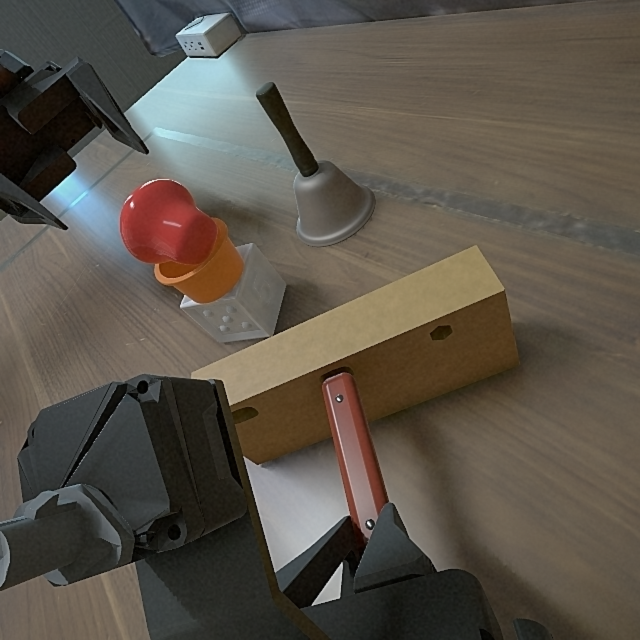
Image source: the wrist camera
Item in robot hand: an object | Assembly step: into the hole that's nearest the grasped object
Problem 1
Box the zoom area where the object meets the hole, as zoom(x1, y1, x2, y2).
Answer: zoom(230, 300, 440, 510)
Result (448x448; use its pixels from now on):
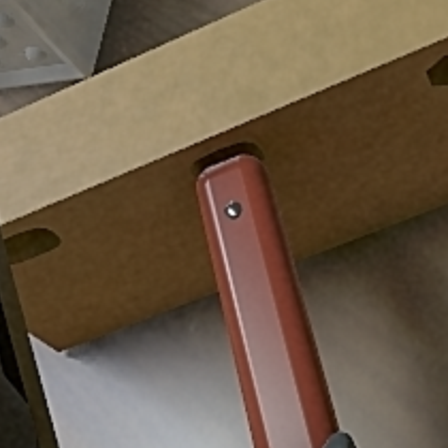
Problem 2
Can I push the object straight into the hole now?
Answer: No. Swing the object's tail end 7° nearer to the camera, pivoting on its leading end. Shift the object 4.0 mm further from the camera. Then push it straight in.
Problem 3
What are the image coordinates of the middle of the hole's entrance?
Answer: (226, 162)
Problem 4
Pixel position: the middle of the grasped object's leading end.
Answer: (228, 165)
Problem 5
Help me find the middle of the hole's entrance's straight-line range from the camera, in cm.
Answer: 23.2 cm
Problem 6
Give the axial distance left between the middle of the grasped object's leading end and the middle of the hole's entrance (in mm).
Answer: 3.6
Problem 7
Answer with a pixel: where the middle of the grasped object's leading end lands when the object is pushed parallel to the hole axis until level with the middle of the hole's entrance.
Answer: (225, 152)
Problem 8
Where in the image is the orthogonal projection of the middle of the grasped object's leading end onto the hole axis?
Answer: (229, 174)
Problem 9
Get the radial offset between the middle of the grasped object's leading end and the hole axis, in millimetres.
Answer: 4.0
